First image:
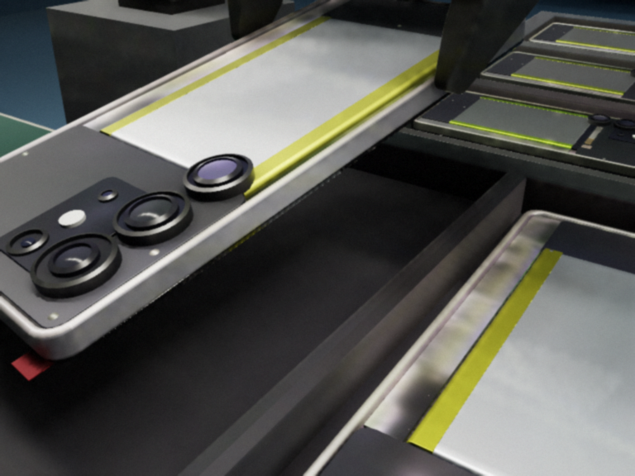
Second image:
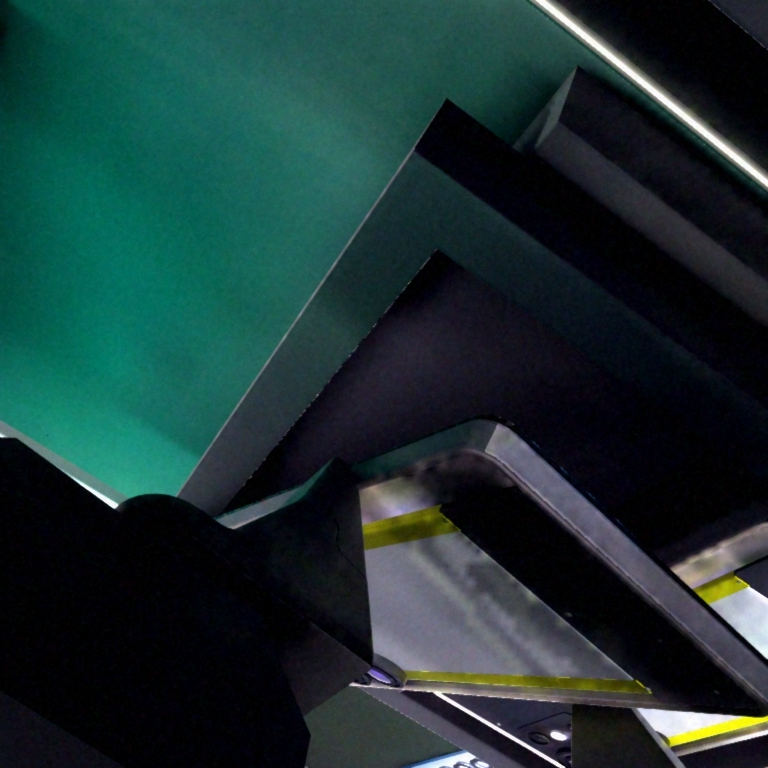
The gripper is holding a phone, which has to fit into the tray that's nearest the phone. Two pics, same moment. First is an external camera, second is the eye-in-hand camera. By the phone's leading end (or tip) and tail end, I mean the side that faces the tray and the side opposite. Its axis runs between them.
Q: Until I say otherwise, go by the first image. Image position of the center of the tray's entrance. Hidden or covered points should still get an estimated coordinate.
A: [232, 238]
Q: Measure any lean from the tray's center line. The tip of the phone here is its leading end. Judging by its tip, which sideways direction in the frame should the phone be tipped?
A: Left
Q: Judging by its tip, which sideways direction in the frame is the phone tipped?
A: Right
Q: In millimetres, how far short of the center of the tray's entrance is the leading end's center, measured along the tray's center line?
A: 26.2 mm
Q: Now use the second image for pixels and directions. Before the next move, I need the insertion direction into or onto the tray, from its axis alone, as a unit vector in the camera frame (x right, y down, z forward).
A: [0.31, -0.65, 0.69]
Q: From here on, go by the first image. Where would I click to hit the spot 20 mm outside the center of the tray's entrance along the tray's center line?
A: [228, 171]
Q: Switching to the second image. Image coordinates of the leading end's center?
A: [383, 586]
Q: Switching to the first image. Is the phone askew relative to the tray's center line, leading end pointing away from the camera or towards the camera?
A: away
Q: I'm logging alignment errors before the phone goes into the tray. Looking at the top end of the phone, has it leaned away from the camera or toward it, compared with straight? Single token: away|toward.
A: toward
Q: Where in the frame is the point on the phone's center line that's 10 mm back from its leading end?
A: [238, 97]
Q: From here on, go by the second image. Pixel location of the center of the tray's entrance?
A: [402, 536]
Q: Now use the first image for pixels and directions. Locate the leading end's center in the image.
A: [246, 130]
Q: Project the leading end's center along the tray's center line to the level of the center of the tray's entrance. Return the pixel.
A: [249, 215]
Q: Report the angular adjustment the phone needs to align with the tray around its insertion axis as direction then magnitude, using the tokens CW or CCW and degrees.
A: CCW 9.6
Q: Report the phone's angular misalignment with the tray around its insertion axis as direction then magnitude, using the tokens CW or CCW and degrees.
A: CW 9.6
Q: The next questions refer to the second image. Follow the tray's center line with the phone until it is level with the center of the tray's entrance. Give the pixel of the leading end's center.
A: [412, 508]
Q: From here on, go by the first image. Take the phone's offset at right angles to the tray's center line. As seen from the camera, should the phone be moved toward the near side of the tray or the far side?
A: near
